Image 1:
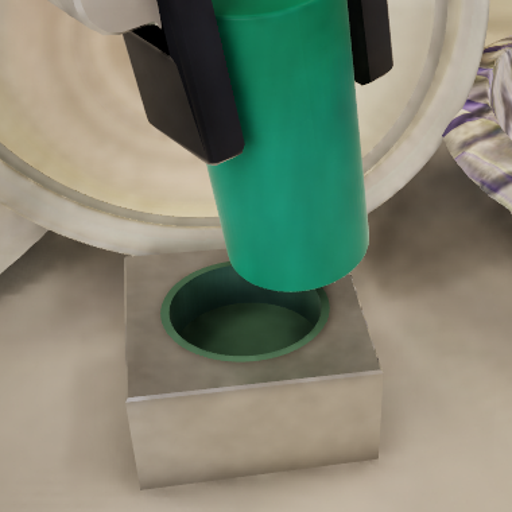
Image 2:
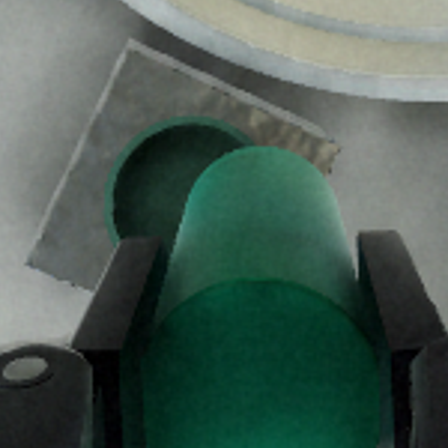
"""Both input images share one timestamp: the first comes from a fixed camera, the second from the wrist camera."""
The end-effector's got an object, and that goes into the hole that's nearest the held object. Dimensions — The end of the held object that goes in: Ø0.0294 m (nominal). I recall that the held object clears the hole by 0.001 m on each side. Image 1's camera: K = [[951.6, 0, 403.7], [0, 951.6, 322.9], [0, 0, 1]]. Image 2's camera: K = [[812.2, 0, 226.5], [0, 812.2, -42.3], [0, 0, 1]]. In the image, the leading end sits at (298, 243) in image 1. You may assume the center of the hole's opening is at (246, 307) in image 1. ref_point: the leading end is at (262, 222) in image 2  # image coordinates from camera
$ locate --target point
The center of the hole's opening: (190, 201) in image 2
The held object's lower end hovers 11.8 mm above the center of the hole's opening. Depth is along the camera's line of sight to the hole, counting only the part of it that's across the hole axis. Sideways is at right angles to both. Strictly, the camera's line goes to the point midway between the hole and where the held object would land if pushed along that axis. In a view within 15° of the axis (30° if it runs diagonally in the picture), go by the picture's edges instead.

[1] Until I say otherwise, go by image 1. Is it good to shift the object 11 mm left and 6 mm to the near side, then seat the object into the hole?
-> Not yet. Tilt the object's back end 6.6° right and 7.5° to the far side, pivoting on its leading end. Then make that move, and guide it straight in.
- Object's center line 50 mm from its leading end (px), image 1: (262, 23)
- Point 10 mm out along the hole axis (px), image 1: (243, 268)
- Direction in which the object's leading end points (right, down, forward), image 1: [0.04, 0.69, 0.73]
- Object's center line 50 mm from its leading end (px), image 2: (261, 361)
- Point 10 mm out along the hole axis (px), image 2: (194, 216)
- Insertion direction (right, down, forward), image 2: [-0.12, 0.02, 0.99]
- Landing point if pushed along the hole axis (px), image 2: (252, 204)
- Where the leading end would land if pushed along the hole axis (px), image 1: (299, 289)
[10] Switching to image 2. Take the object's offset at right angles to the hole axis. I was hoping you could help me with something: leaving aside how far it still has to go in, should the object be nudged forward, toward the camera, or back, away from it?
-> forward
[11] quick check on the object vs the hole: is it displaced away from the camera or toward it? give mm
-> away from the camera, 6 mm
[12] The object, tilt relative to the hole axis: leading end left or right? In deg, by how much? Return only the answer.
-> Right, 10.0°
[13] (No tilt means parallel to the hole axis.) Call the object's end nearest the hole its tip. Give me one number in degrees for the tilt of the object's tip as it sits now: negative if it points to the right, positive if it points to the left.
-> -10.0°
